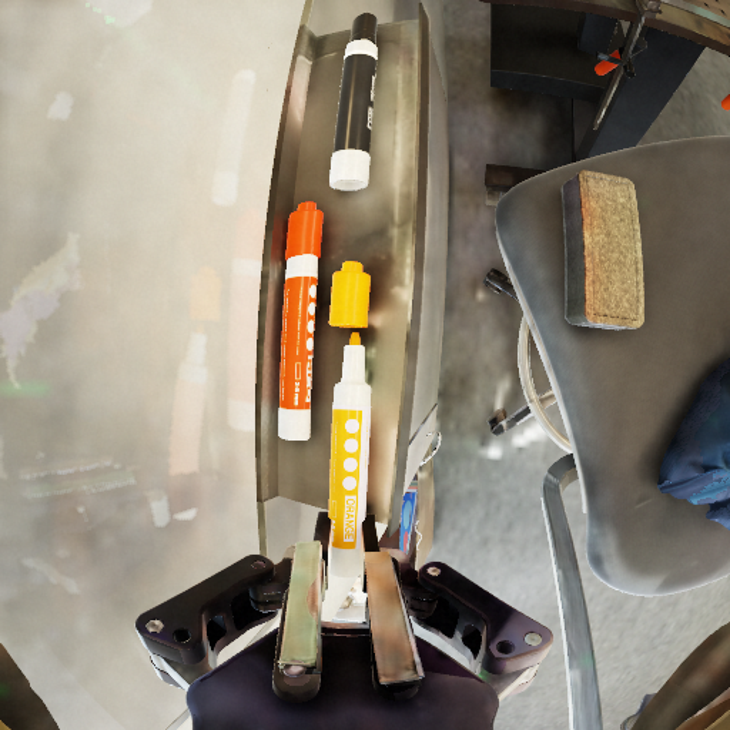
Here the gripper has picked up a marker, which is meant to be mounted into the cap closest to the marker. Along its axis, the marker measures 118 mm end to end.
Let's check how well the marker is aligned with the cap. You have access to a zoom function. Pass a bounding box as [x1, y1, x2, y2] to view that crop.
[270, 280, 420, 430]
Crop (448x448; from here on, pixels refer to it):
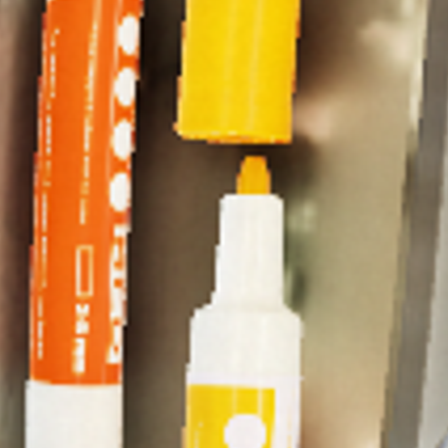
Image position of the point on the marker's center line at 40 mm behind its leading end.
(243, 414)
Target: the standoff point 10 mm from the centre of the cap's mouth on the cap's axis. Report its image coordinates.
(228, 201)
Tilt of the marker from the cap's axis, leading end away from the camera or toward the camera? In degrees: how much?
away, 9°
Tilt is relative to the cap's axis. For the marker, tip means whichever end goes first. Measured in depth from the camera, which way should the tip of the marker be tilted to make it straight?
Toward the camera
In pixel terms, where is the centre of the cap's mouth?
(233, 138)
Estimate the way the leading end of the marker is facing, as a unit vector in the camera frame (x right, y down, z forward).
[0.04, -0.99, 0.12]
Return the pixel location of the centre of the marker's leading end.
(255, 158)
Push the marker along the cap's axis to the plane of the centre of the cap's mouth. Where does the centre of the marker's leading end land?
(256, 140)
